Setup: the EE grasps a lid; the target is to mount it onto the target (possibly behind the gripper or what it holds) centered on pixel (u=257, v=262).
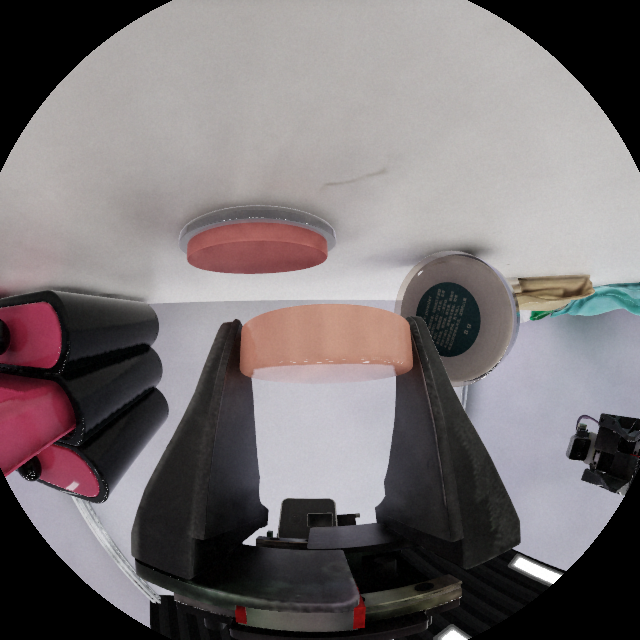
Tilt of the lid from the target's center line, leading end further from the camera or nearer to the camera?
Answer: Further
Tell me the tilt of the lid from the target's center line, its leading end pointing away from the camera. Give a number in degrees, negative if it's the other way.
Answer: +21
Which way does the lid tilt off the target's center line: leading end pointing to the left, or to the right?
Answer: Right
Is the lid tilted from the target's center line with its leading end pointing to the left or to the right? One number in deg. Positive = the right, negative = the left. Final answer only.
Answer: +3
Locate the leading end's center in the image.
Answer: (325, 336)
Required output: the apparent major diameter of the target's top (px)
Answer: 140 px
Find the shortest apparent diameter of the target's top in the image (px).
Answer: 33 px
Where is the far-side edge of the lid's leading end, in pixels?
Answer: (316, 353)
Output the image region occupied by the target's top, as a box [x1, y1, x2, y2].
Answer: [187, 241, 327, 274]
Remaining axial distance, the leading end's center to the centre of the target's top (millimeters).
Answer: 26 mm
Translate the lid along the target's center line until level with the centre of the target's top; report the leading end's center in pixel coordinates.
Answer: (323, 259)
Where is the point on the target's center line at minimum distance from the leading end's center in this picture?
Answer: (258, 338)
